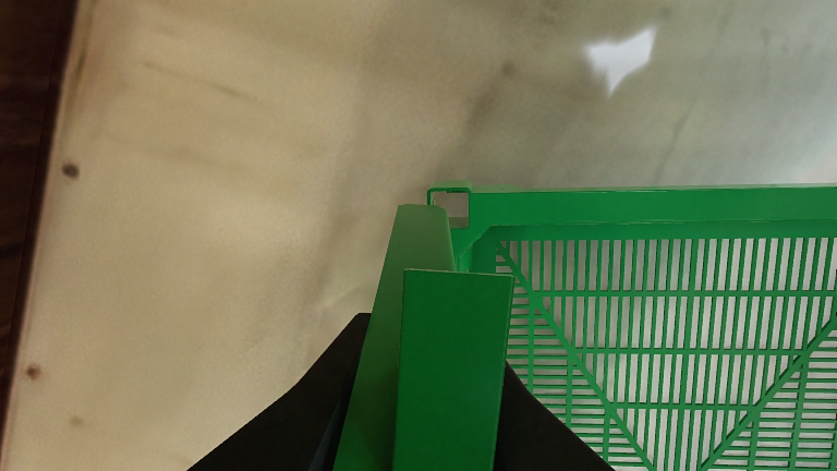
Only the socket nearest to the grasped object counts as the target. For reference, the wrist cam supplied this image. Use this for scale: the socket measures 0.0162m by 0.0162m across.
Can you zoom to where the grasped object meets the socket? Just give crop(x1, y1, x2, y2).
crop(340, 150, 490, 300)
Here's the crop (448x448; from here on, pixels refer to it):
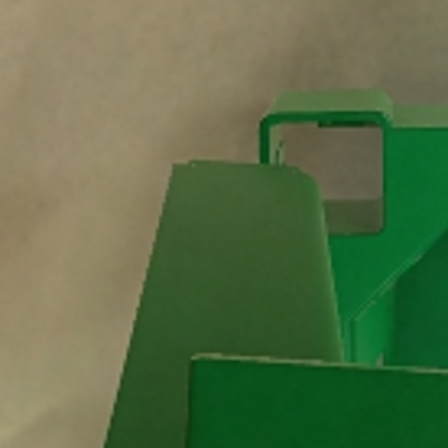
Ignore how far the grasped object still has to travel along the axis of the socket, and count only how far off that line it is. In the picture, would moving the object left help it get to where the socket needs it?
No
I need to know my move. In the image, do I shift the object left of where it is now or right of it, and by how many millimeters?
Right of it, 10.7 mm
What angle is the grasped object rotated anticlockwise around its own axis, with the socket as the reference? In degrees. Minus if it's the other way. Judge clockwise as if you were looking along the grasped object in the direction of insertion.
-6
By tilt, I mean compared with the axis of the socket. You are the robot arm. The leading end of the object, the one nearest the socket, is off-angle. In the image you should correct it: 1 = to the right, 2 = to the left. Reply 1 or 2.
1
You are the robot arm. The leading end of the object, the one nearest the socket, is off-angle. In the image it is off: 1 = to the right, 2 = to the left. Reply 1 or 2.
2
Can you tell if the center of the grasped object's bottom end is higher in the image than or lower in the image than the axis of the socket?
Lower
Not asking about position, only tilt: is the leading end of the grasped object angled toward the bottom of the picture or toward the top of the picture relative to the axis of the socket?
Up
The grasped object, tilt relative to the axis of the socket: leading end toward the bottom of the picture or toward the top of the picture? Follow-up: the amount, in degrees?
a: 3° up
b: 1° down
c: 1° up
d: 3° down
a
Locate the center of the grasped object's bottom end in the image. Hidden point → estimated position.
(244, 218)
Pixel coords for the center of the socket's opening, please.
(326, 179)
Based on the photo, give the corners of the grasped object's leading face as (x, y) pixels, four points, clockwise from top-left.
(190, 158), (305, 166), (297, 277), (183, 270)
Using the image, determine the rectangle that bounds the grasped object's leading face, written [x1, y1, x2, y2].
[183, 158, 305, 277]
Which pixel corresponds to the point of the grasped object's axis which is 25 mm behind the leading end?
(241, 270)
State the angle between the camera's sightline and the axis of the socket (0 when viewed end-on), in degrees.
10
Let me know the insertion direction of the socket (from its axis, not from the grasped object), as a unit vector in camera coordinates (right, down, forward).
[0.09, -0.22, 0.97]
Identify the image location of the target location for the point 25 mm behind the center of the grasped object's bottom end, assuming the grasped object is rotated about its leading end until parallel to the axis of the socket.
(227, 260)
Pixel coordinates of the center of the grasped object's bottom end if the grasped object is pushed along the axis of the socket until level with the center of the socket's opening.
(250, 203)
